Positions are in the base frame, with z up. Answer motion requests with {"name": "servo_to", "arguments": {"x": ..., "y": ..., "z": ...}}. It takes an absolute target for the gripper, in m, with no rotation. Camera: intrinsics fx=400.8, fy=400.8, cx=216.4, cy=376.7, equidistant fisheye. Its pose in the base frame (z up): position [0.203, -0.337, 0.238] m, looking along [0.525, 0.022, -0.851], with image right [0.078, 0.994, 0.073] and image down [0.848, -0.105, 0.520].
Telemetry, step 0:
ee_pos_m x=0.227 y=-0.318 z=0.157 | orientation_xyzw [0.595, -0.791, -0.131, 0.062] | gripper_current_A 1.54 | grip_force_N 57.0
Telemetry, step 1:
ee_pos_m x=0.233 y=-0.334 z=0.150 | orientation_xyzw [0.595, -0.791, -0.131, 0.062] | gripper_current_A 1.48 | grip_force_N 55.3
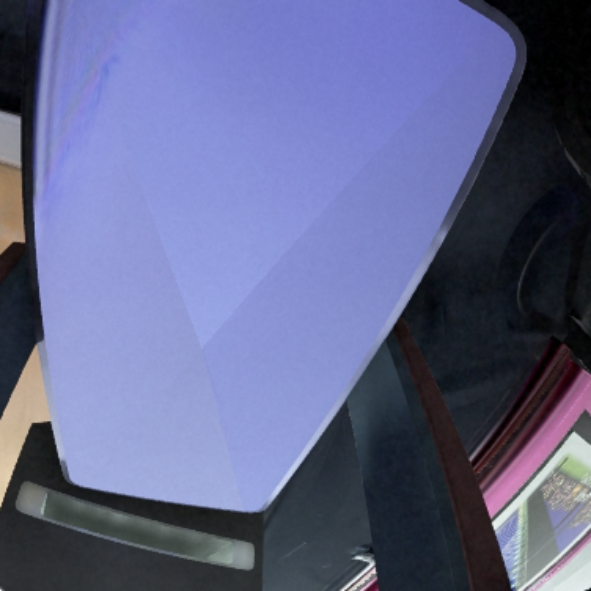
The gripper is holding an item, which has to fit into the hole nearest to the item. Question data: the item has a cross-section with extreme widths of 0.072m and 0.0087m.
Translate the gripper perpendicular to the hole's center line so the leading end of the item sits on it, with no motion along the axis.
{"name": "servo_to", "arguments": {"x": 0.235, "y": -0.340, "z": 0.163}}
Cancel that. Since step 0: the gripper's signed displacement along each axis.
x=0.006 y=-0.016 z=-0.007
